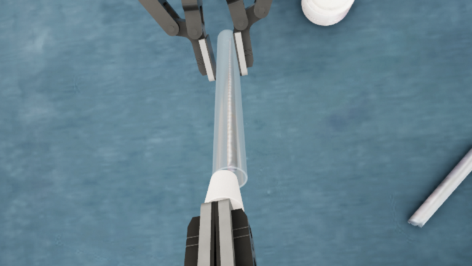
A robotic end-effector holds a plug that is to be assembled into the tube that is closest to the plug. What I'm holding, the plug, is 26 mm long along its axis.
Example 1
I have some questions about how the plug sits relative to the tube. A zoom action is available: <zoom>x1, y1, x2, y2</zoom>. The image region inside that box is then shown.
<zoom>160, 140, 260, 240</zoom>
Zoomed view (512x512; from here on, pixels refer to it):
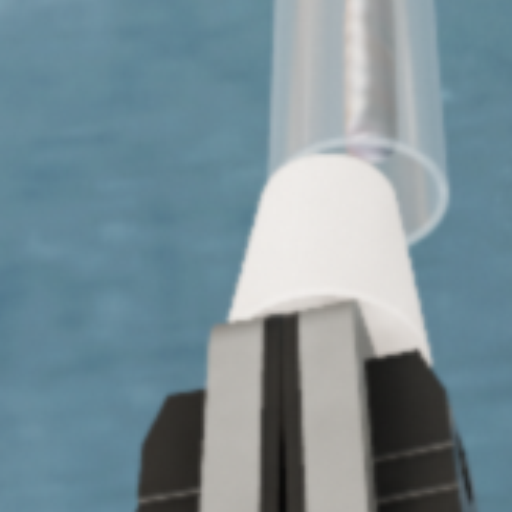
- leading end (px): [328, 203]
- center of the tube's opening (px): [358, 201]
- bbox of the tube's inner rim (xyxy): [279, 147, 436, 252]
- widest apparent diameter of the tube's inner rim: 157 px
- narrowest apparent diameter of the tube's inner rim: 105 px
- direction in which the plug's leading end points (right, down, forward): [-0.02, -0.51, 0.86]
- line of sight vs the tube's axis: 49°
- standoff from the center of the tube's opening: 4.1 mm
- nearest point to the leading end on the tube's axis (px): [358, 229]
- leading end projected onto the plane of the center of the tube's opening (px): [328, 176]

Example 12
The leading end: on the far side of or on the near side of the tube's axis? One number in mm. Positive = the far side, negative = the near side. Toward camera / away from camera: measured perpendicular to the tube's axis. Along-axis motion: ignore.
-4.5

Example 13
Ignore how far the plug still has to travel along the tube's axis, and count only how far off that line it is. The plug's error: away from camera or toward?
Toward the camera.

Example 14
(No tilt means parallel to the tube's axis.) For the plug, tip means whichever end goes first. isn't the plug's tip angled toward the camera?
no
